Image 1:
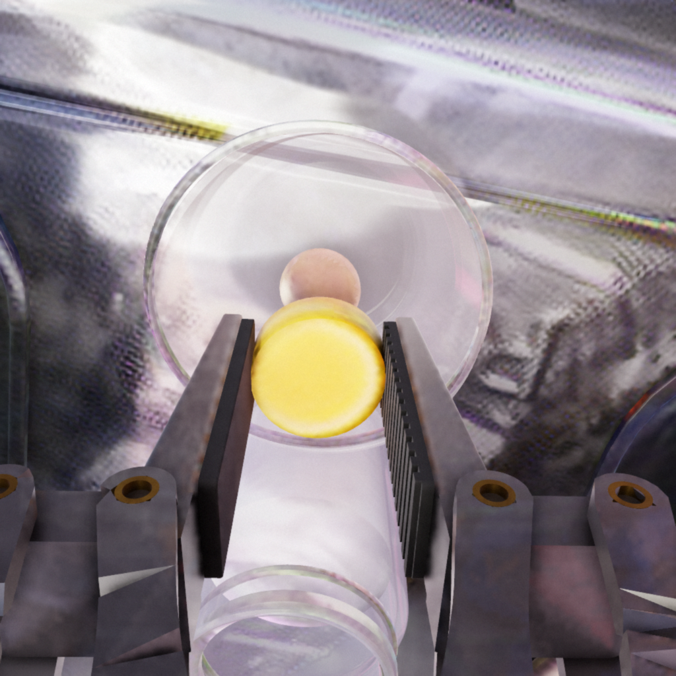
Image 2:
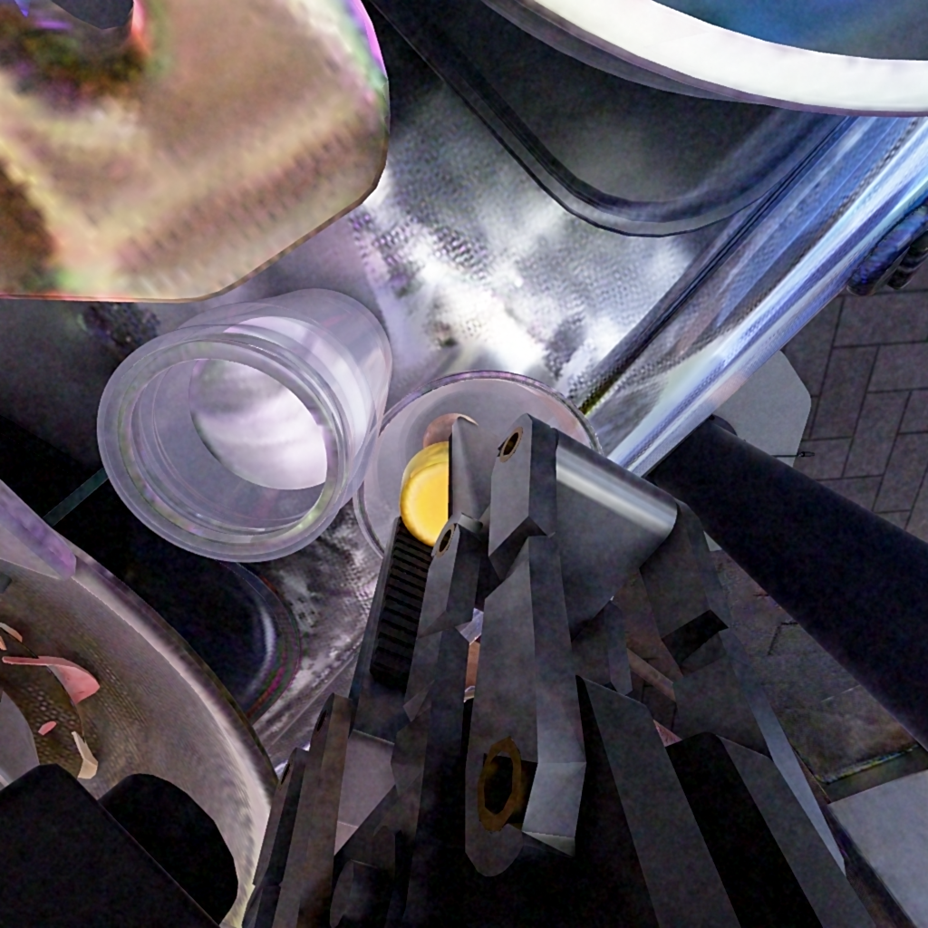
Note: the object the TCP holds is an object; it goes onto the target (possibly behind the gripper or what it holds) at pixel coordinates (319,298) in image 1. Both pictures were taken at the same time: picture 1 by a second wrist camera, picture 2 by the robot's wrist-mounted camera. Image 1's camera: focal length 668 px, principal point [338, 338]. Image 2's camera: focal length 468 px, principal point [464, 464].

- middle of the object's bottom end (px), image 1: [318, 355]
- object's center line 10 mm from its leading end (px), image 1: [317, 372]
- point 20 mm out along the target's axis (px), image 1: [315, 326]
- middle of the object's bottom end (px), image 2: [449, 485]
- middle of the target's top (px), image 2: [454, 449]
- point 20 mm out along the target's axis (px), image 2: [456, 470]
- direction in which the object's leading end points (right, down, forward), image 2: [-0.08, -0.44, 0.90]
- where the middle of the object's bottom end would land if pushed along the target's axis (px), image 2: [447, 450]
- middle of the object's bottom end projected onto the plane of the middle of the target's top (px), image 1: [325, 306]
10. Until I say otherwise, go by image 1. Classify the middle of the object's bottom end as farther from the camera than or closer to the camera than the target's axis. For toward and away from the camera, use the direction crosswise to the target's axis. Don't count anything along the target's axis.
farther
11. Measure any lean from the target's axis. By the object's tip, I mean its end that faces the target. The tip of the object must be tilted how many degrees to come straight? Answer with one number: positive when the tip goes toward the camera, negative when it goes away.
+3°
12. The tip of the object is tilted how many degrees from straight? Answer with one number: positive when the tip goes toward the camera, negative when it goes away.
-3°
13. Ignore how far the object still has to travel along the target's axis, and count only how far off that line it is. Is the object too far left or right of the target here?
right
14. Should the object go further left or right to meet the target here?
left
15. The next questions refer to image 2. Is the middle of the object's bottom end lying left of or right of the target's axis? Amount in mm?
left, 2.9 mm
